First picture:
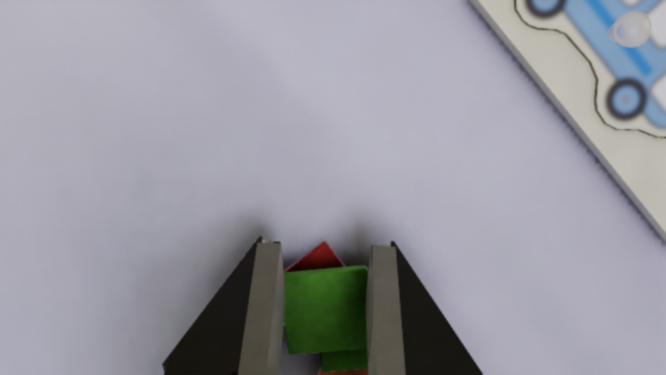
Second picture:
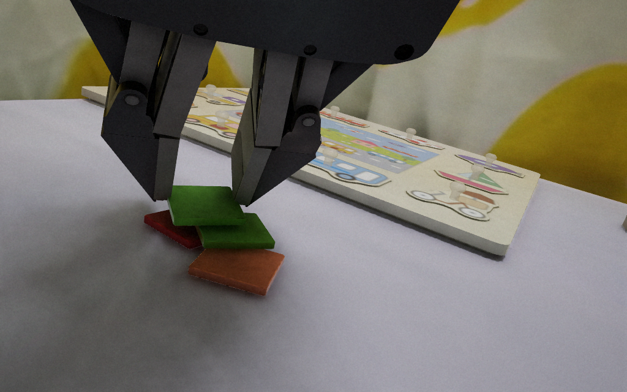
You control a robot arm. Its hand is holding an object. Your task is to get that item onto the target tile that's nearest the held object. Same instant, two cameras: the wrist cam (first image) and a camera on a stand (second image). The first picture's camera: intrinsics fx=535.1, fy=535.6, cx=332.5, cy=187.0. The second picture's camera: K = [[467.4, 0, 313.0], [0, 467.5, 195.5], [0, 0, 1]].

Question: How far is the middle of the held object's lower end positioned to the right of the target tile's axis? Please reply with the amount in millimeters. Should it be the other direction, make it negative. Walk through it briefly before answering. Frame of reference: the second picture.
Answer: Leading end at (203, 207), target tile at (232, 225)
Gap along the axis ≈ 2.6 mm
Pushed straight on, it lands at (202, 214)
Its miss has a component of 31.4 px to the left
Scale that way ≈ 2.72 px/mm
Offset = 31.4 / 2.72 = 11.5 mm
Final answer: -11.5
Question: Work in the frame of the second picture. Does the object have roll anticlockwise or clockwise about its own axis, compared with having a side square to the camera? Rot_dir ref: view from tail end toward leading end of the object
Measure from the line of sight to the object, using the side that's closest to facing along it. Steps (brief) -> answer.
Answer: Across its leading end, its midline runs from (168, 207) to (237, 208)
Square to the camera, that would run from (168, 203) to (238, 212)
So it's rolled about 14° anticlockwise
Final answer: anticlockwise
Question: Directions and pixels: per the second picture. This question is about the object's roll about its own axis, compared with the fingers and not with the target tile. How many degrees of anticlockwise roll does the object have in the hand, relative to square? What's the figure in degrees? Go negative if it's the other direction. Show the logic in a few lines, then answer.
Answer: Across its leading end, its midline runs from (168, 207) to (237, 208)
Square in the fingers, that would run from (168, 205) to (237, 210)
So it's rolled about 7° anticlockwise
Final answer: 7
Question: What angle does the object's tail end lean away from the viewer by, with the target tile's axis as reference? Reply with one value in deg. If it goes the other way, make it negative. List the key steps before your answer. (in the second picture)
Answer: If it were straight, the object would be seen about 67° from end-on
It's seen about 61° from end-on
Its tail end leans 67 - 61 = 6° toward the viewer, so its leading end points away from the viewer
Final answer: -6
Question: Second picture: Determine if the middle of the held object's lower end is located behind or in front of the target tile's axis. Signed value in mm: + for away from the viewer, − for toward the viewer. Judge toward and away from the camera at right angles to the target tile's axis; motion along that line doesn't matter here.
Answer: 6.3
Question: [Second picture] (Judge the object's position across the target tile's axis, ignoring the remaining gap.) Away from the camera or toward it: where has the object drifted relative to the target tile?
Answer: Away from it
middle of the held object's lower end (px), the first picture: (327, 308)
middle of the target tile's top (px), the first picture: (360, 330)
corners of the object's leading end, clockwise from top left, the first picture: (278, 272), (366, 264), (374, 342), (289, 349)
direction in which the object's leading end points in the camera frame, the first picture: [0.01, -0.27, 0.96]
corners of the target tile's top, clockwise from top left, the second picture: (191, 209), (256, 212), (276, 242), (204, 241)
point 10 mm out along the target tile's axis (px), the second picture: (237, 200)
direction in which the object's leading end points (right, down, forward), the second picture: [-0.21, 0.88, 0.42]
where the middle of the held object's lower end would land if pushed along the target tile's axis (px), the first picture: (327, 304)
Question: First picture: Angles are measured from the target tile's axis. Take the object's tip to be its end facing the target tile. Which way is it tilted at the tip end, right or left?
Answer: right
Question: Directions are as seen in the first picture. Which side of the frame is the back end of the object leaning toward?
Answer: Left
